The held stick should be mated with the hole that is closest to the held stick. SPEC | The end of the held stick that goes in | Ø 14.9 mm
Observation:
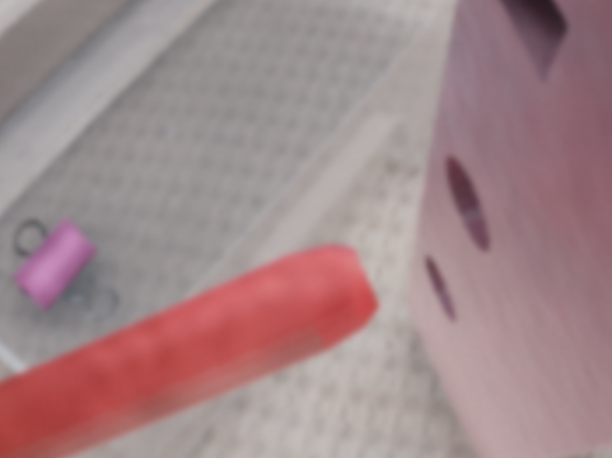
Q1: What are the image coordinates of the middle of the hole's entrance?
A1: [466, 203]

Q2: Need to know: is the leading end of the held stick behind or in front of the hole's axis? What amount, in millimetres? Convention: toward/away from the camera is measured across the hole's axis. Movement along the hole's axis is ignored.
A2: Can't tell exactly from this view: somewhere between 7.0 mm in front and 3.0 mm behind. A closer look or another angle would help.

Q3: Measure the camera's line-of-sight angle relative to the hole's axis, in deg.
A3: 77 degrees

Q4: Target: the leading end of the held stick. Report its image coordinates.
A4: [367, 277]

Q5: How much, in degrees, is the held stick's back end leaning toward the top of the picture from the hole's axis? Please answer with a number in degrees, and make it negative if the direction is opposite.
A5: -1

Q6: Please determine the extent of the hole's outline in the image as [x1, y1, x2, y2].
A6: [445, 154, 489, 251]

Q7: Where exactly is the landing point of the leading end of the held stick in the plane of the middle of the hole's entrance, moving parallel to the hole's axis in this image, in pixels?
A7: [483, 231]

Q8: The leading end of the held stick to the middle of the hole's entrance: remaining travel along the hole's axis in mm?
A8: 18.3 mm

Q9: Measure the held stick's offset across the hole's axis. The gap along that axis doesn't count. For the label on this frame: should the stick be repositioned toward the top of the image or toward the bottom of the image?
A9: Top

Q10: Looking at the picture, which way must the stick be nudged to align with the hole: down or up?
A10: Up

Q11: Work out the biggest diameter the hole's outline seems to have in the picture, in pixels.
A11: 104 px

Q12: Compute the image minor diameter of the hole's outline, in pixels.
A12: 23 px

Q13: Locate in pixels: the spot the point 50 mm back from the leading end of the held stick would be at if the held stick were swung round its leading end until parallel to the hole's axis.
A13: [50, 400]
